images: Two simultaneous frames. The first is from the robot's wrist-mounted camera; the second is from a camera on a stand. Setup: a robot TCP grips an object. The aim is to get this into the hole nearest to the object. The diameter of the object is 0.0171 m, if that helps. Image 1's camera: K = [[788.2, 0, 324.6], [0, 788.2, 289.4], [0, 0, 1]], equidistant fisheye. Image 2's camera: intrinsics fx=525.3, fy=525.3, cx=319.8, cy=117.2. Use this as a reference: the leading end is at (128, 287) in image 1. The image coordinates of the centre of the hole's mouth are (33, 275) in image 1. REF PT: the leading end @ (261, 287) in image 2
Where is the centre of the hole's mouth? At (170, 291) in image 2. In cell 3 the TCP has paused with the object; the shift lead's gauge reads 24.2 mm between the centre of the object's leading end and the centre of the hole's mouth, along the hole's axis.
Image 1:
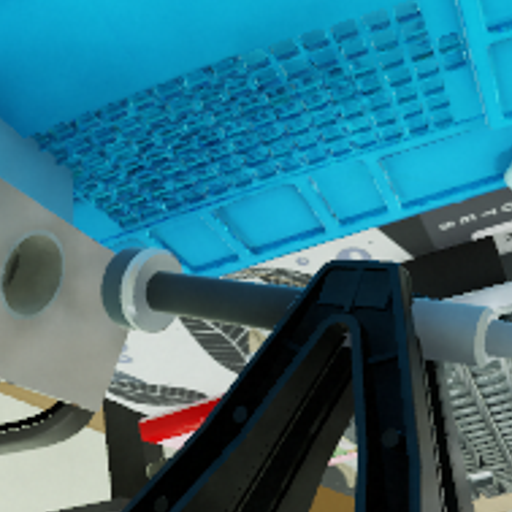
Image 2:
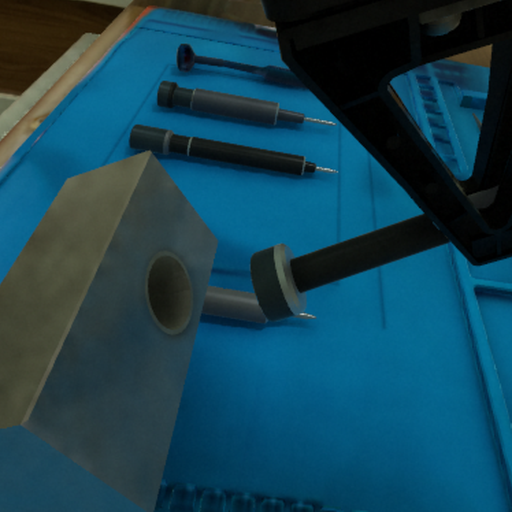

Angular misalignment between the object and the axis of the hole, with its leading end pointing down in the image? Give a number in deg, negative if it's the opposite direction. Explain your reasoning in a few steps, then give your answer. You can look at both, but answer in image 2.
Leading end at (261, 287)
30 mm back along its center line: (377, 248)
If it were straight, that would be at (377, 257)
The difference has a component of 8.9 px up in the image
At about 4.37 px/mm, that's 8.9 / 4.37 = 2.0 mm
Its rear end leans asin(2.0 / 30) = 4° that way, so its leading end points down in the image
=> 4

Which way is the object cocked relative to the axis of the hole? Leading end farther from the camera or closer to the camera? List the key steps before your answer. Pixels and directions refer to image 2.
If it were straight, the object would be seen about 66° from end-on
It's seen about 76° from end-on
Its rear end leans 76 - 66 = 10° farther from the camera, so its leading end points closer to the camera
=> closer

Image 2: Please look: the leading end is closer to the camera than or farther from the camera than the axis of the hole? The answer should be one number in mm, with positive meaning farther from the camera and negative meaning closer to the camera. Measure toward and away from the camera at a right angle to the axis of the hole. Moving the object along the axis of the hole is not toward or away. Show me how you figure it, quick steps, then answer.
Image 2: leading end at (261, 287), hole at (170, 291)
Image 1: leading end at (128, 287), hole at (33, 275)
Let g be the gap along the axis, d the offset away from image 2's camera, and s the offset downward in image 2
s ≈ 4.8 mm
In image 2 it looks 20.9 mm out along the axis: 0.84 g + 0.55 d - 0.01 s = 20.9
In image 1 it looks 19.7 mm out along the axis: 0.73 g - 0.41 d + 0.55 s = 19.7
Solving: g = 24.1 mm, d = 1.3 mm
=> 1.3
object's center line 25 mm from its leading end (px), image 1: (221, 300)
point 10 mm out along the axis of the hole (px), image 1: (65, 285)
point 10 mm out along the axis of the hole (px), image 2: (204, 282)
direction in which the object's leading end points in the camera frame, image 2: [-0.94, 0.34, 0.04]
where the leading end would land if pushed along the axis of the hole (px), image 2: (176, 309)
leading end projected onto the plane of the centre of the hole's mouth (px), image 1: (47, 261)
